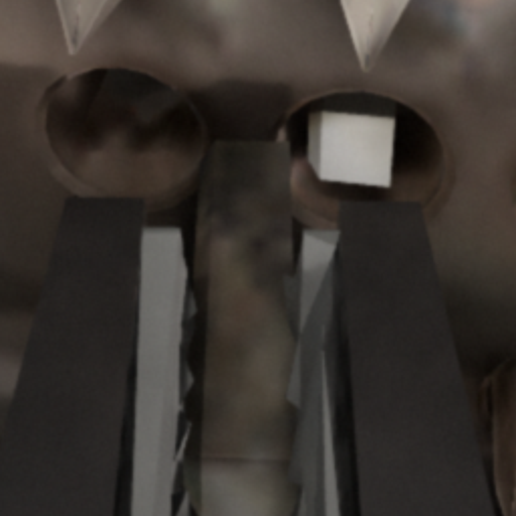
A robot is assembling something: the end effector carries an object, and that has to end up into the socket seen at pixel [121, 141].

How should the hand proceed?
Tilt the object's back end 10° left and 3° towards the camera, pivoting on its leading end. Move the object 9.0 mm left and 2.7 mm away from the camera. Then slide it straight in.
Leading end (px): [244, 173]
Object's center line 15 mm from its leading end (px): [242, 355]
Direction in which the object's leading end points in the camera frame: [0.06, -0.57, 0.82]
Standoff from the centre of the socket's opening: 2.1 mm
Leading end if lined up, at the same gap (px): [113, 159]
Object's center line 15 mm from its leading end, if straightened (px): [204, 333]
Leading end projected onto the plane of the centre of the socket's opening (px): [249, 154]
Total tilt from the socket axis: 10°
